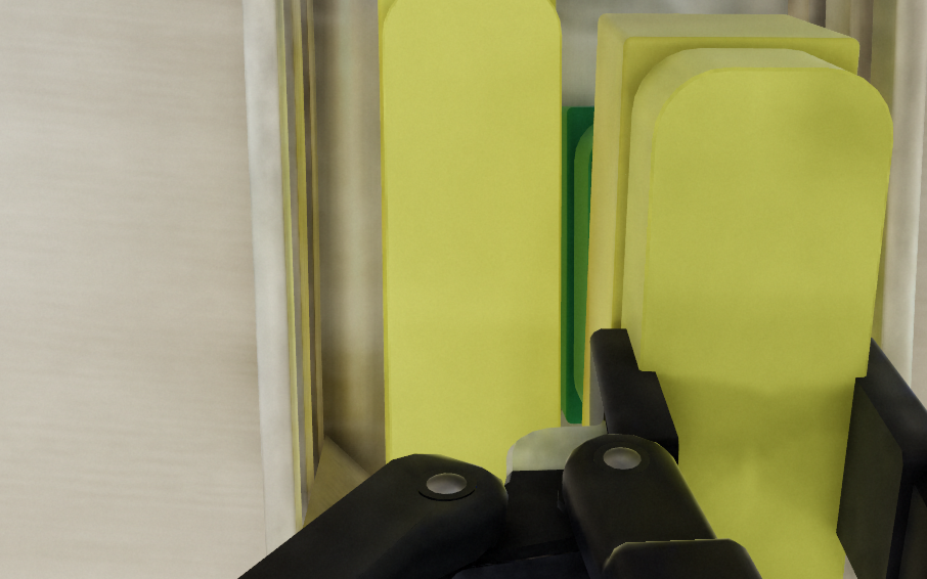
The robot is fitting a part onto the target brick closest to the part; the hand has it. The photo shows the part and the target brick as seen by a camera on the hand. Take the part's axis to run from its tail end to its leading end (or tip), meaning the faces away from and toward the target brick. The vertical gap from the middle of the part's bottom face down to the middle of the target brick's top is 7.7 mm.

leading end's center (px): (677, 293)
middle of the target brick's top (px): (667, 285)
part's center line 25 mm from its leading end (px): (702, 342)
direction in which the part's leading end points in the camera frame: [0.03, -0.30, 0.95]
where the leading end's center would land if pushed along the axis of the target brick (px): (668, 286)
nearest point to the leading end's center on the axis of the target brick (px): (675, 291)
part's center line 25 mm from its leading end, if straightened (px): (710, 319)
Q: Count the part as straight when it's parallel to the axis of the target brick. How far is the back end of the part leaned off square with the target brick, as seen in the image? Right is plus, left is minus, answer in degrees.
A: -3°
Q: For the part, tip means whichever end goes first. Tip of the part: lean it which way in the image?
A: Left
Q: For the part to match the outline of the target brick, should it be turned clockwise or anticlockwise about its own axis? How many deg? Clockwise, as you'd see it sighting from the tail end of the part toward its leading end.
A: 1° anticlockwise
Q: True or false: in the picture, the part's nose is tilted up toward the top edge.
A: True
